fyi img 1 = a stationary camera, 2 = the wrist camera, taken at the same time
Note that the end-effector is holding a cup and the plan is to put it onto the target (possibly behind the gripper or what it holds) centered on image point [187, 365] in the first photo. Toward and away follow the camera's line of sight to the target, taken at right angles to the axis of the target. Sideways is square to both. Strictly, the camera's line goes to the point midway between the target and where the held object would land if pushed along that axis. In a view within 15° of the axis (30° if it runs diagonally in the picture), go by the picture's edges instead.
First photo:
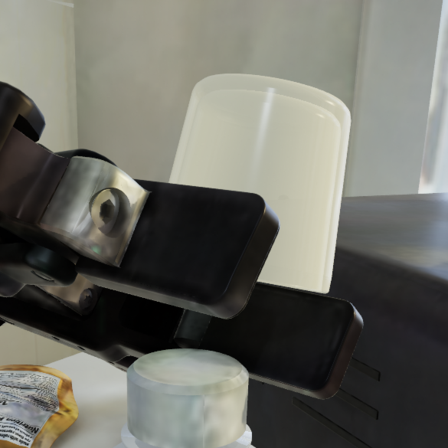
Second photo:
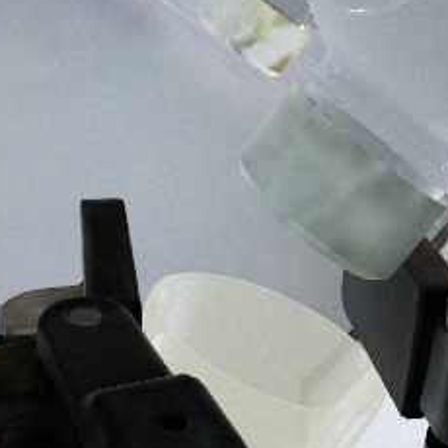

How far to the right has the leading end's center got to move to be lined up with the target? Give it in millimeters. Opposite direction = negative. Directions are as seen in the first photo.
-10.5

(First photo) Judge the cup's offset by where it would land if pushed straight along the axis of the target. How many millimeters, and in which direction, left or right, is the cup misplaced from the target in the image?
10.5 mm, right

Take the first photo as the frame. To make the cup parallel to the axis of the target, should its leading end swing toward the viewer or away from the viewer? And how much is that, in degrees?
12° away

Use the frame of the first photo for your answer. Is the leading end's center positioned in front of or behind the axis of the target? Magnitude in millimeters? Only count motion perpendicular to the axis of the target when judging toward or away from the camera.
4.5 mm behind

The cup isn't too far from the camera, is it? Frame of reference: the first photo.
Yes, it is.

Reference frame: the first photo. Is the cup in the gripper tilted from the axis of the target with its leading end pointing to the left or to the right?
left

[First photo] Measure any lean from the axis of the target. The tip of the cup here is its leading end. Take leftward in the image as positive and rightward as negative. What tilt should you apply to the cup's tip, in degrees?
-9°
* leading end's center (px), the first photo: [238, 277]
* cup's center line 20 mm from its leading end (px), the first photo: [256, 184]
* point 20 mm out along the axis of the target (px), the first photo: [189, 276]
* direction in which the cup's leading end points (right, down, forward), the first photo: [-0.18, 0.97, 0.16]
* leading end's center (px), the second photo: [271, 338]
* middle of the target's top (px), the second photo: [309, 222]
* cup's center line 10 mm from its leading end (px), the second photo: [244, 391]
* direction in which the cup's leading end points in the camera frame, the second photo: [0.35, -0.90, -0.26]
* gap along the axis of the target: 19.1 mm
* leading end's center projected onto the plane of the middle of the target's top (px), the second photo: [352, 242]
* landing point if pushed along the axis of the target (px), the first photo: [234, 360]

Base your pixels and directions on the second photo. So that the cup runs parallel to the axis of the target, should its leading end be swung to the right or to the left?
right

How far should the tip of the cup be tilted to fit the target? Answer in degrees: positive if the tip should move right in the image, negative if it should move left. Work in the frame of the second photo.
+14°
